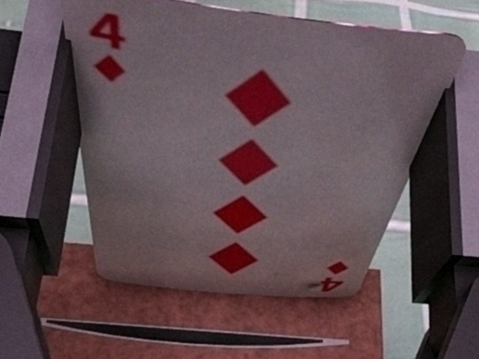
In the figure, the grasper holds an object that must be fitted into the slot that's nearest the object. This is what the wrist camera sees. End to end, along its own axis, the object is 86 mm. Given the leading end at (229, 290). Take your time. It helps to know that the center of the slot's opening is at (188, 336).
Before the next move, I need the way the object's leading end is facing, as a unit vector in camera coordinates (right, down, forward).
[-0.19, 0.51, 0.84]
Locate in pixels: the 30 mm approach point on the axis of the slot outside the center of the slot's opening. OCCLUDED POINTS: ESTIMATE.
(195, 273)
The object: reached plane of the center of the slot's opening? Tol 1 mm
yes
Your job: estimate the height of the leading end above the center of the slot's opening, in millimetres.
0 mm
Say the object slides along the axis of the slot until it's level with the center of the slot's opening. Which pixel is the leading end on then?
(229, 291)
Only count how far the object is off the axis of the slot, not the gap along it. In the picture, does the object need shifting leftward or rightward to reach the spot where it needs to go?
It needs shifting leftward.
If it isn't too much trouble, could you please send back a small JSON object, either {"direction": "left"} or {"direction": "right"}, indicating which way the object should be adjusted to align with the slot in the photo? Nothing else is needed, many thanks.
{"direction": "left"}
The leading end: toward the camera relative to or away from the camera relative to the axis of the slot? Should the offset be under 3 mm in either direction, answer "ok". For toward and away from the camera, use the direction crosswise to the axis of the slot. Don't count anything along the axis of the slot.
away
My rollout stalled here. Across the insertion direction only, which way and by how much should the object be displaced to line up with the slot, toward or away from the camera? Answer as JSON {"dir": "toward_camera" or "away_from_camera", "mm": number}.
{"dir": "toward_camera", "mm": 12}
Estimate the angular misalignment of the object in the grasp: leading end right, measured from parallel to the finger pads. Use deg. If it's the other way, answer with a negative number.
+0.3
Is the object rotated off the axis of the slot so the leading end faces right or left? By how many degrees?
right, 1.1°
